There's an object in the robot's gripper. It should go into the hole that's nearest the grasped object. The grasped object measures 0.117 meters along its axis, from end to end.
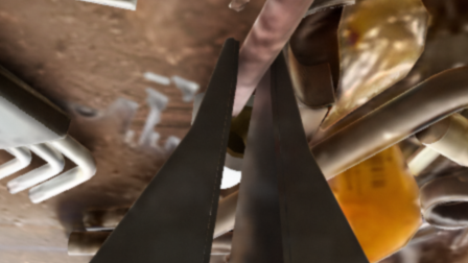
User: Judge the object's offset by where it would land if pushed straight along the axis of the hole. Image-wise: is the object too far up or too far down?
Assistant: Too far up
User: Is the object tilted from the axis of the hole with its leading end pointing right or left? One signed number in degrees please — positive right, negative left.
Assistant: -1
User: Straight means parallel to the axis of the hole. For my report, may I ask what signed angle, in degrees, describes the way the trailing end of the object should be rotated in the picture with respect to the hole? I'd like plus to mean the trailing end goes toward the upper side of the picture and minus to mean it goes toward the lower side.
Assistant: -4°
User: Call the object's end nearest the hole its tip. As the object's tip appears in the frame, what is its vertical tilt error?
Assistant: Tip tilted down
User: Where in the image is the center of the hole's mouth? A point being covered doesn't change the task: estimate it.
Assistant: x=243, y=131
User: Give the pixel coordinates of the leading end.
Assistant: x=227, y=105
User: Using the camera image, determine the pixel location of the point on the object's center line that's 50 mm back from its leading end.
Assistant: x=273, y=23
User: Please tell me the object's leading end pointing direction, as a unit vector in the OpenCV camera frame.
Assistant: [-0.16, 0.35, 0.92]
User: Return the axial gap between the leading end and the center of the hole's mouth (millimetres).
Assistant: 4.8 mm
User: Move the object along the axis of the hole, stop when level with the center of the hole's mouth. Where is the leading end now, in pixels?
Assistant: x=224, y=109
